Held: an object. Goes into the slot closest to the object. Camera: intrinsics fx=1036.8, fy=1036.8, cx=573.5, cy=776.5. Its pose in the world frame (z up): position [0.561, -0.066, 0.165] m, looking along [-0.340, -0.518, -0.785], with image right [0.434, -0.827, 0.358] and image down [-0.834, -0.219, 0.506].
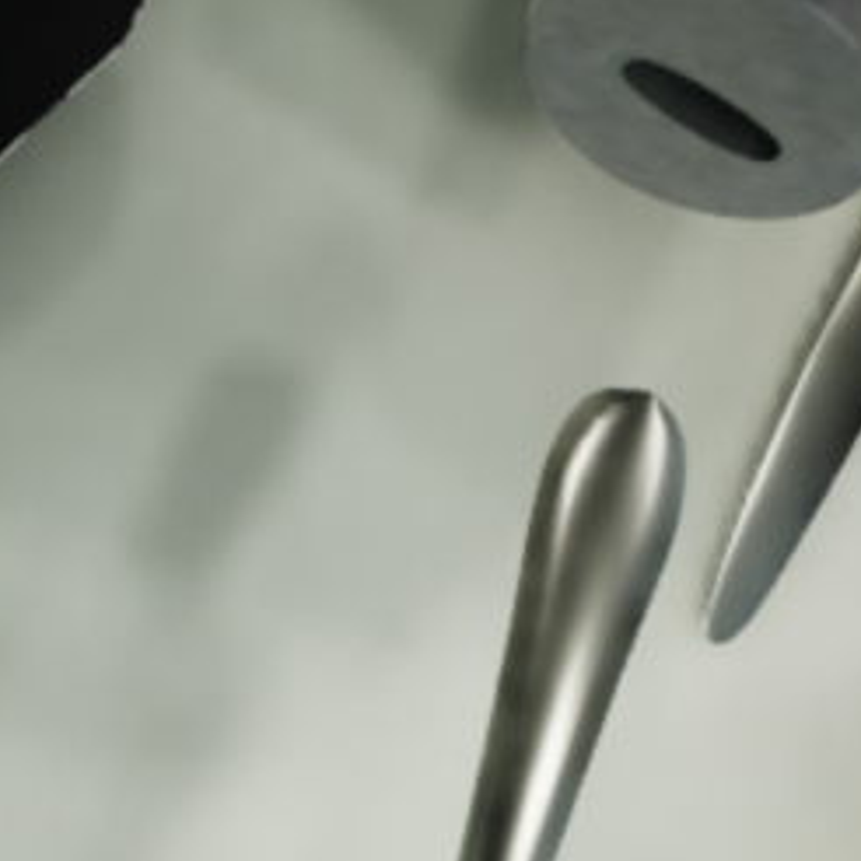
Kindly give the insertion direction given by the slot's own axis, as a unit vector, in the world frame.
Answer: [0.93, 0.00, -0.36]
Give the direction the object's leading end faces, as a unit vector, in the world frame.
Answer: [0.93, 0.00, -0.38]
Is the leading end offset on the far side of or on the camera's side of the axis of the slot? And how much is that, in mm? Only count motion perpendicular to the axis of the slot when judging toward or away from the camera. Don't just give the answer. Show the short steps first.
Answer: Leading end at (641, 394), slot at (703, 112)
Gap along the axis ≈ 28.0 mm
Pushed straight in, it lands at (713, 141)
Its miss has a component of 24.3 px away from the camera
Scale that way ≈ 5.7 px/mm
Offset = 24.3 / 5.7 = 4.3 mm
Final answer: far side, 4.3 mm
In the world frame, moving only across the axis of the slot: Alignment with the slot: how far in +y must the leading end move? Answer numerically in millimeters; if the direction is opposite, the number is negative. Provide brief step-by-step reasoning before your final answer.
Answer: Move right ≈ -1.9 mm, along [0.17, -0.88, 0.45]
Move away from the camera ≈ -4.3 mm, along [-0.32, -0.48, -0.82]
y: -1.9 × -0.88 + -4.3 × -0.48 = 3.7 mm
Final answer: 3.7
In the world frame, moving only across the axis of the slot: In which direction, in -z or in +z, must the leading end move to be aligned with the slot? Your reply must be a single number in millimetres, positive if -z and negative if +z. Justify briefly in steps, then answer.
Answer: Move right ≈ -1.9 mm, along [0.17, -0.88, 0.45]
Move away from the camera ≈ -4.3 mm, along [-0.32, -0.48, -0.82]
z: -1.9 × 0.45 + -4.3 × -0.82 = 2.7 mm
Final answer: -2.7
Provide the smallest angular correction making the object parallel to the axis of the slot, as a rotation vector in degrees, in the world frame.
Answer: [0, -1, 0]
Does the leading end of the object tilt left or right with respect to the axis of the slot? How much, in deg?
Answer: 0°
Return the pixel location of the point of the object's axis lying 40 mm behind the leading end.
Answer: (541, 749)
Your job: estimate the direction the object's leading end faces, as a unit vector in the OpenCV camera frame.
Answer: [0.27, -0.96, -0.02]
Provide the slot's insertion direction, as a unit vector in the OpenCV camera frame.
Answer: [0.28, -0.96, -0.04]
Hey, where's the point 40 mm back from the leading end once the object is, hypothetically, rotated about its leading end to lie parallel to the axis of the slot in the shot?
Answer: (540, 748)
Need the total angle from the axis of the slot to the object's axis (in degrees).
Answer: 1°
